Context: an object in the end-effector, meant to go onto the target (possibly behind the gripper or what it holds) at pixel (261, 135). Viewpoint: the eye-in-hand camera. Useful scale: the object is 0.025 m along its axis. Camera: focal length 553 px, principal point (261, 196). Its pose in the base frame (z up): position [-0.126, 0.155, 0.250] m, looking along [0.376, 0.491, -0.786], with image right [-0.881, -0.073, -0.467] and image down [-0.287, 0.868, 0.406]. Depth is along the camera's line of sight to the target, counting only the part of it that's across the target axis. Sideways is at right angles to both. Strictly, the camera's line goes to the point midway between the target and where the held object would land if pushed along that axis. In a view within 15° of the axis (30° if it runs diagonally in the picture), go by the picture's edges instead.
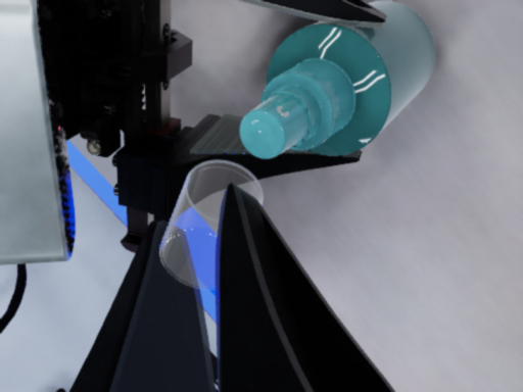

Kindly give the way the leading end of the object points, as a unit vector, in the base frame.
[0.33, -0.17, -0.93]
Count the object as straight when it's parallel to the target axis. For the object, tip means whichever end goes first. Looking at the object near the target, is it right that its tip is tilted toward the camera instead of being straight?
No
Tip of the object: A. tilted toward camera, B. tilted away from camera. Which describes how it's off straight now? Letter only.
B
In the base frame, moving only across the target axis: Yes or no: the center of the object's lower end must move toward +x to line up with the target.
yes
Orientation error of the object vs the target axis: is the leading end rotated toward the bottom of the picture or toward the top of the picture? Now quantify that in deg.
up, 21°
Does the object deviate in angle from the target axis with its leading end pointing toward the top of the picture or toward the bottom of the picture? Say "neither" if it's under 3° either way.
up
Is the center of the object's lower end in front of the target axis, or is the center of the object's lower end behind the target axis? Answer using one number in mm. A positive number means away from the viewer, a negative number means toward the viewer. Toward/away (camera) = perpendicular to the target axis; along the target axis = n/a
5.7
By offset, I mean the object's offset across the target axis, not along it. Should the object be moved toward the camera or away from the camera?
toward the camera
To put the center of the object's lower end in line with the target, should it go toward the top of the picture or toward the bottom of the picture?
up
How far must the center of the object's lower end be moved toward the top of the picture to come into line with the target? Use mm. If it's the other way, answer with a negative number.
6.5
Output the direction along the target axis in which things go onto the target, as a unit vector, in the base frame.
[0.00, 0.00, -1.00]
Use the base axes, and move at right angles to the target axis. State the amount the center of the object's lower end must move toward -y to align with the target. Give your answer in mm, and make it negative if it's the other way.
8.6
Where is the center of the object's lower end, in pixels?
(223, 192)
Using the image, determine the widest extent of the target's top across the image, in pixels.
52 px
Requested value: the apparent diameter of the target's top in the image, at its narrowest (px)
43 px
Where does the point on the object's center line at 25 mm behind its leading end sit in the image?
(200, 261)
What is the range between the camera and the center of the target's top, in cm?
15.5 cm
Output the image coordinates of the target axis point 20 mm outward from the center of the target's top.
(223, 161)
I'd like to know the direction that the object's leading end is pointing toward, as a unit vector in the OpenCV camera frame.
[0.16, -0.62, 0.77]
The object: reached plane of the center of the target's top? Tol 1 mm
no
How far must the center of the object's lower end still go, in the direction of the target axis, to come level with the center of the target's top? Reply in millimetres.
20.6 mm
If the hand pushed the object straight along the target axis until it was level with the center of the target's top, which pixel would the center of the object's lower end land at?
(261, 163)
